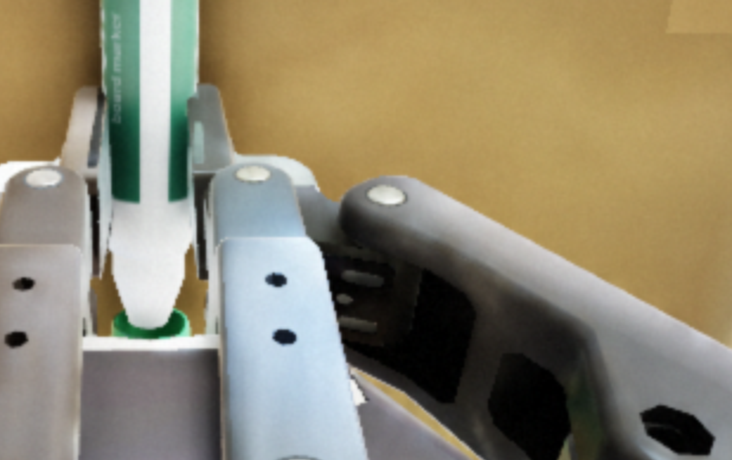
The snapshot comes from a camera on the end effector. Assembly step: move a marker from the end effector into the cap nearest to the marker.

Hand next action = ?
It's lined up and straight, so push it straight in.
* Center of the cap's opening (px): (150, 321)
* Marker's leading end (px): (148, 319)
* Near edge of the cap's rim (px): (150, 338)
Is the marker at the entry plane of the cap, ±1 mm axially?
Yes
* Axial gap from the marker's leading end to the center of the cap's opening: 0.3 mm
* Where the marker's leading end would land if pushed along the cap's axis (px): (148, 320)
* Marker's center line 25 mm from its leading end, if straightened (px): (149, 206)
